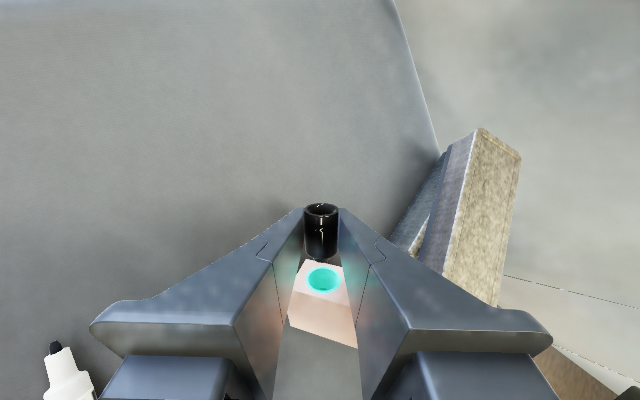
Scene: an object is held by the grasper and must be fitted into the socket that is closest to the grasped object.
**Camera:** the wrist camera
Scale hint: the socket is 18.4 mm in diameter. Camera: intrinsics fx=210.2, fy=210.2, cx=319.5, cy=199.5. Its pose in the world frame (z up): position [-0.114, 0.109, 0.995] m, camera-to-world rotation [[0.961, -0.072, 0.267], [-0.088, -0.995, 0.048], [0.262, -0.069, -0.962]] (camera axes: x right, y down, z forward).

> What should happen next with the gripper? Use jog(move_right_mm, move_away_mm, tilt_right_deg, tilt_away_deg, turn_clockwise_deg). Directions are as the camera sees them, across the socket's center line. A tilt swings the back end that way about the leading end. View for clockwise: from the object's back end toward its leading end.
jog(1.1, 5.7, 1, -4, 0)
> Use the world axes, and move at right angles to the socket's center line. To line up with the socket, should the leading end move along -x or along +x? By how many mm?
3 mm +x
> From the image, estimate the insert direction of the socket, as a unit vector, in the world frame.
[0.04, -0.89, -0.46]
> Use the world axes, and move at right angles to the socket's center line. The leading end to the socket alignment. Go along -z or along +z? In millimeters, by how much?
5 mm -z
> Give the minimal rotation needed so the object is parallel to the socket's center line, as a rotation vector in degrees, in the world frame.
[4, 0, 1]
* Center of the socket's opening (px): [323, 278]
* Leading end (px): [321, 258]
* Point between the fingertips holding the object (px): [322, 213]
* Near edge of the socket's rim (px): [322, 290]
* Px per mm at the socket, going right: 1.6
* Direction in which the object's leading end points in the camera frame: [0.00, 0.94, 0.34]
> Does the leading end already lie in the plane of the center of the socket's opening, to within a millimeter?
No
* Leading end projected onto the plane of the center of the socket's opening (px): [321, 286]
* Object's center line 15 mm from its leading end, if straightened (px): [321, 235]
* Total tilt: 4°
